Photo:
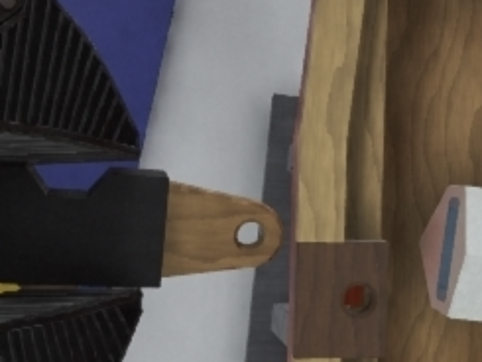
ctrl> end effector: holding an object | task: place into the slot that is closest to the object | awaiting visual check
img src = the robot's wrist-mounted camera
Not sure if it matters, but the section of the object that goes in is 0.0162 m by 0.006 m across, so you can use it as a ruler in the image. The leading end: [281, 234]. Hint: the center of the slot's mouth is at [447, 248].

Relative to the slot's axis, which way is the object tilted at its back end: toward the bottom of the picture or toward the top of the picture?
Down
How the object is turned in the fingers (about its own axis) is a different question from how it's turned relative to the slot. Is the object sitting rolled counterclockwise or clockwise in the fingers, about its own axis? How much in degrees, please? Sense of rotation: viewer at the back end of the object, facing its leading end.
Clockwise, 12.1°
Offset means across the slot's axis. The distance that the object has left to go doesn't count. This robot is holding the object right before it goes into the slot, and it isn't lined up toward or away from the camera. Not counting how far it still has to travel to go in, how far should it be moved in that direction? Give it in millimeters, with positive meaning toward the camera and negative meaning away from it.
+5.8 mm
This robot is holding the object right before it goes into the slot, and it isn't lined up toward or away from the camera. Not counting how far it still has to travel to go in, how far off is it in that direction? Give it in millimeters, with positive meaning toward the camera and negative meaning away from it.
-5.8 mm
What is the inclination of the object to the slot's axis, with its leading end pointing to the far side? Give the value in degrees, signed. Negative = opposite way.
6.9
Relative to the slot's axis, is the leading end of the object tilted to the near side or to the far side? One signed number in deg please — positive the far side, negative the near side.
6.9
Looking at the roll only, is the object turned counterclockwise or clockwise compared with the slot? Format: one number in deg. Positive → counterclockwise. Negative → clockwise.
-8.6
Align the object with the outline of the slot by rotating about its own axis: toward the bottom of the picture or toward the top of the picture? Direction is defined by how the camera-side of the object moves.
Up
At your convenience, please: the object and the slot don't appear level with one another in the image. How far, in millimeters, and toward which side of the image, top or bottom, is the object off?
Toward the bottom, 1.5 mm
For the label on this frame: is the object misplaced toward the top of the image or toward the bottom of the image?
Bottom
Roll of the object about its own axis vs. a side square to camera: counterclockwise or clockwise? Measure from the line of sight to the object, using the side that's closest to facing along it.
Clockwise
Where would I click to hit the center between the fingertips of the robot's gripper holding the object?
[74, 225]
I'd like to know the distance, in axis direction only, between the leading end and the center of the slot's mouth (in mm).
34.8 mm
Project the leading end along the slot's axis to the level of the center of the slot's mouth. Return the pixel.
[440, 254]
